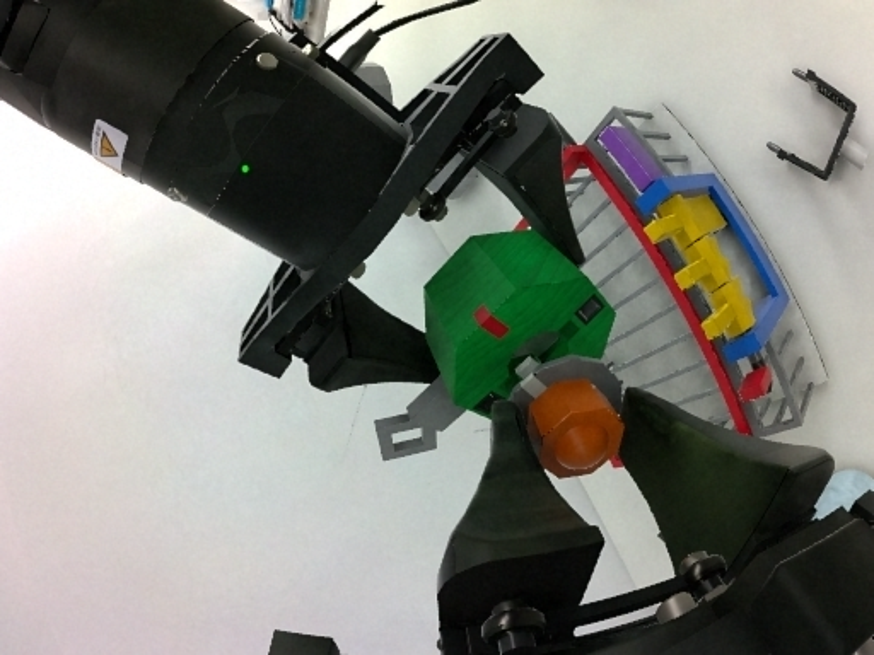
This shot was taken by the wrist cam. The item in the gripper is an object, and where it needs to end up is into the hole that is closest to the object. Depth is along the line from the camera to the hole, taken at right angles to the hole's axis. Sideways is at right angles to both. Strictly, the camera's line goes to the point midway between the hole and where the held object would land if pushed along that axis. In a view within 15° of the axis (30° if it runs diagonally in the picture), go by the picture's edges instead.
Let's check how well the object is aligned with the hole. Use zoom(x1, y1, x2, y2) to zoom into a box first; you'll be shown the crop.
zoom(420, 260, 660, 500)
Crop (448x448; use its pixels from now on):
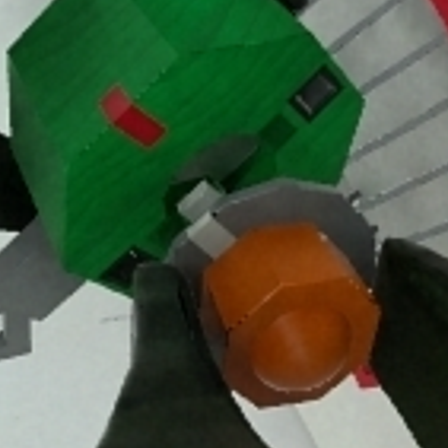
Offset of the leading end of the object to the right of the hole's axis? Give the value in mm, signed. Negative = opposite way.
-2.2
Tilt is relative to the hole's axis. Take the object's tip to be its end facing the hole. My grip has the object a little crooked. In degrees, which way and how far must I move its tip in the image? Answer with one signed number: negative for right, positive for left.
4°
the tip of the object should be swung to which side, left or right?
left
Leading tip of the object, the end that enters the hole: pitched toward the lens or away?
Away
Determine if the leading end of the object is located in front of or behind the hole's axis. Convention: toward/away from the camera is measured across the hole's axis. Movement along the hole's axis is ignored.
behind
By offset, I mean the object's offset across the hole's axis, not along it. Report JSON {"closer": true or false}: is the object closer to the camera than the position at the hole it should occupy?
{"closer": false}
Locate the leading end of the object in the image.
[247, 240]
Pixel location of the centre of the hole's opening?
[221, 184]
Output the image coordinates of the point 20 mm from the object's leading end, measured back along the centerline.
[280, 303]
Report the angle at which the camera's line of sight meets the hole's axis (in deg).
53°
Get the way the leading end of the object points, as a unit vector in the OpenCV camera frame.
[-0.03, -0.40, 0.92]
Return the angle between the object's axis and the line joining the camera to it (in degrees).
37°
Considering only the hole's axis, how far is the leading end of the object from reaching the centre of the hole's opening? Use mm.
12.4 mm
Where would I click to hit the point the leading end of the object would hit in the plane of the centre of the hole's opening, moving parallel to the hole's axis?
[218, 198]
